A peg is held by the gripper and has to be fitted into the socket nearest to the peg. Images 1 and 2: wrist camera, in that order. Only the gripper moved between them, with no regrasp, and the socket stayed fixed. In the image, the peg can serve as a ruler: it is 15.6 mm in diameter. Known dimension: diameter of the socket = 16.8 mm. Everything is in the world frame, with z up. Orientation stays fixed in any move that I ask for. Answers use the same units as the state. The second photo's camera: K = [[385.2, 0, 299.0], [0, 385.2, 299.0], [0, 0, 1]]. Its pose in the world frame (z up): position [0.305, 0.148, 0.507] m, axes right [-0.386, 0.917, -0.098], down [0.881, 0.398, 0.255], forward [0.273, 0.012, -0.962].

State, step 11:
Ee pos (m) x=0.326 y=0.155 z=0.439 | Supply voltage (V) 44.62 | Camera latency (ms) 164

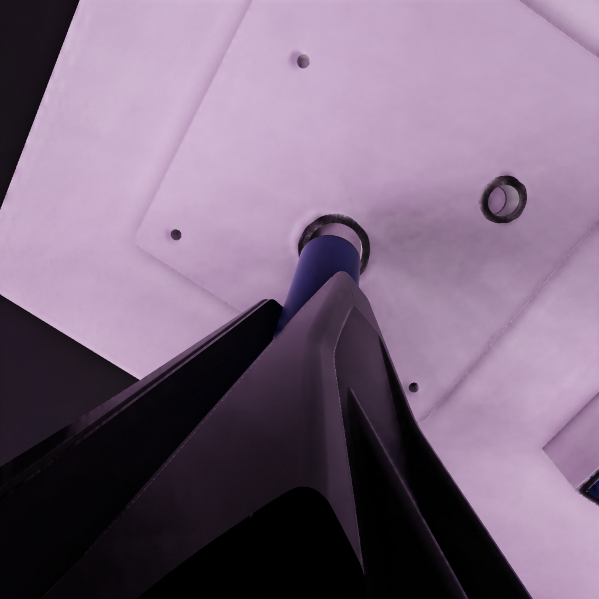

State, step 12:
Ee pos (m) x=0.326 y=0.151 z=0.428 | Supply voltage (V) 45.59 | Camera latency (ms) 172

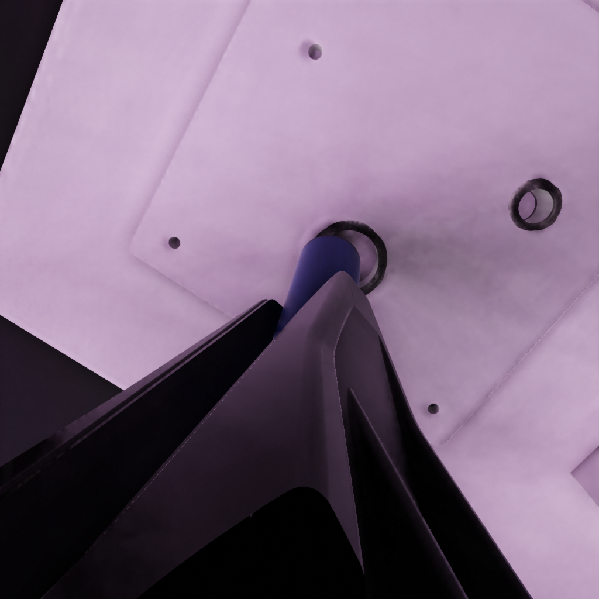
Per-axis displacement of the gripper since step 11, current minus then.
x=0.000 y=-0.004 z=-0.011
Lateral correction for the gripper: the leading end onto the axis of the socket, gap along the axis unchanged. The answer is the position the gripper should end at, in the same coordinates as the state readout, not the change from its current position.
x=0.325 y=0.156 z=0.428
